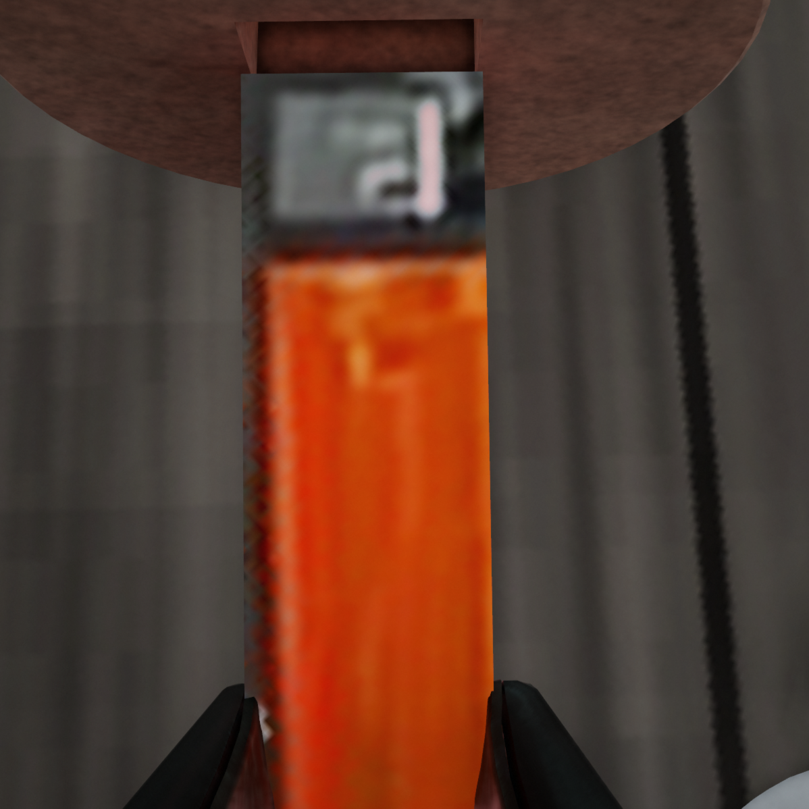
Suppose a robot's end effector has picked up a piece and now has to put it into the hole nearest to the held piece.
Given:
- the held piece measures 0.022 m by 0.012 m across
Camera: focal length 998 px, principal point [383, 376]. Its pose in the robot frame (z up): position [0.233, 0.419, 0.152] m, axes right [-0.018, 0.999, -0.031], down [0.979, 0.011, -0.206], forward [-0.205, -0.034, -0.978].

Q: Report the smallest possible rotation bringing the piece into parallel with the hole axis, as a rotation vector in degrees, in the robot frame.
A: [0, -9, -1]
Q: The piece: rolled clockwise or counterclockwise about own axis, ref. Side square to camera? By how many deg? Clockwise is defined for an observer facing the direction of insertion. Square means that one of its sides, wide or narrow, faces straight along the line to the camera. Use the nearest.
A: 1° counterclockwise
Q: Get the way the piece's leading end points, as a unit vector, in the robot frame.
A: [-0.99, -0.03, 0.16]
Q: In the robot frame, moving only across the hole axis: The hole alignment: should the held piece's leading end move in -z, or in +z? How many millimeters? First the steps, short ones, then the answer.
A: Move right ≈ -0.1 mm, along [-0.01, 1.00, -0.06]
Move away from the camera ≈ 0.1 mm, along [0.00, -0.06, -1.00]
z: -0.1 × -0.06 + 0.1 × -1.0 = -0.1 mm
So: 0.1 mm -z
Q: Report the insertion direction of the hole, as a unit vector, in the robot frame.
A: [-1.00, -0.01, 0.00]
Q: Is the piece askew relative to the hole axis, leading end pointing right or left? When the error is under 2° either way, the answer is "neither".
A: neither
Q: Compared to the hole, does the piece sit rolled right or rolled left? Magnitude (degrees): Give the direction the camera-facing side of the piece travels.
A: 2° right
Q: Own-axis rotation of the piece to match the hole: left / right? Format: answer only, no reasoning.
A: left
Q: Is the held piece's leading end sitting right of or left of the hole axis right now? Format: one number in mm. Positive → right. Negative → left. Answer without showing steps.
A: 0.1
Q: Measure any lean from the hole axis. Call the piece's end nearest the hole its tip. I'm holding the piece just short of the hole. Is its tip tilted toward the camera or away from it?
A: Toward the camera.
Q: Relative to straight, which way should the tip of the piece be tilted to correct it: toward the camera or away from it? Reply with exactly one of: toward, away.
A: away
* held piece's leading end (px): [362, 94]
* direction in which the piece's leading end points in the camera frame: [-0.01, -1.00, 0.05]
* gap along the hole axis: 4.1 mm
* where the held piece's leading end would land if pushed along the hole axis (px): [363, 56]
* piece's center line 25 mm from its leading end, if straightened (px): [360, 345]
